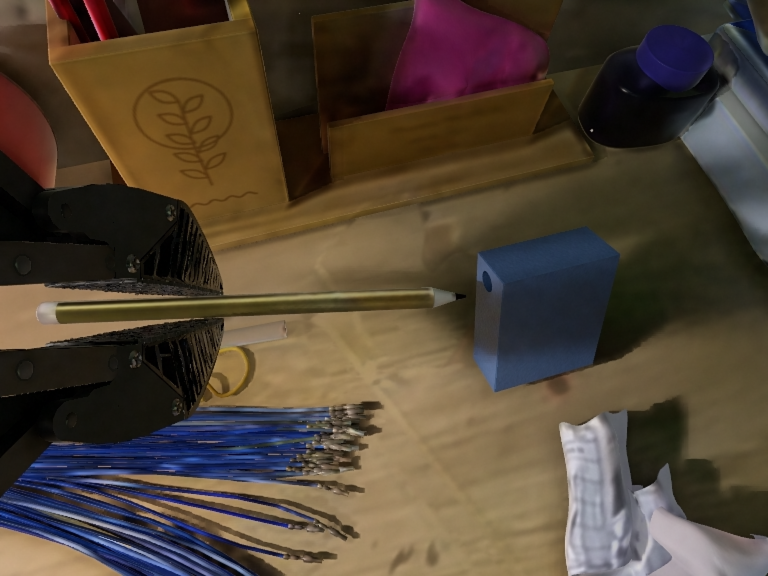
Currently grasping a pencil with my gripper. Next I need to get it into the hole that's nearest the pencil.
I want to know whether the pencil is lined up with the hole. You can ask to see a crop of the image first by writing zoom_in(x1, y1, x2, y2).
zoom_in(380, 220, 510, 350)
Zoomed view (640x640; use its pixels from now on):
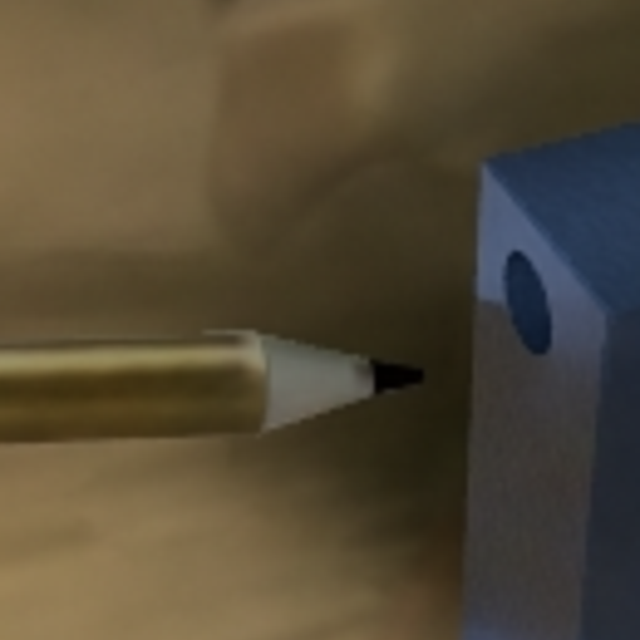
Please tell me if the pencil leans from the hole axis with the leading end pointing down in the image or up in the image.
down
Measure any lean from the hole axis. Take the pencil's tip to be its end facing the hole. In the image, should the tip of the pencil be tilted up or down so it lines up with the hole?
up
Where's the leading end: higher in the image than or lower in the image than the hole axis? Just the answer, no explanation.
lower
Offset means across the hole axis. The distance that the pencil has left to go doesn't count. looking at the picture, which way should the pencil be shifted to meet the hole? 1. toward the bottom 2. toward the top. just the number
2
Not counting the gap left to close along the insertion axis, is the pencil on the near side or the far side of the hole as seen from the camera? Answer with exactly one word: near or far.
near
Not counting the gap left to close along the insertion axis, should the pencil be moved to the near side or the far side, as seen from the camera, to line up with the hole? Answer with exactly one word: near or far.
far
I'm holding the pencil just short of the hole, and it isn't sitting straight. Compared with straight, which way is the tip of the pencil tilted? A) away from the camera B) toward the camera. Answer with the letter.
B
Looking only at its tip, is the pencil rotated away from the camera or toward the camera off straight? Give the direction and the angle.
Toward the camera, 3°
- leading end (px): [426, 375]
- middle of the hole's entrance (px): [527, 303]
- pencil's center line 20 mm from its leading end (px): [190, 385]
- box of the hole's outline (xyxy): [504, 250, 551, 355]
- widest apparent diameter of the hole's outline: 109 px
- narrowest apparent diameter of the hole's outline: 40 px
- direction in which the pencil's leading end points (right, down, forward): [0.99, -0.04, 0.11]
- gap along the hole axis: 12 mm
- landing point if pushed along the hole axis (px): [557, 341]
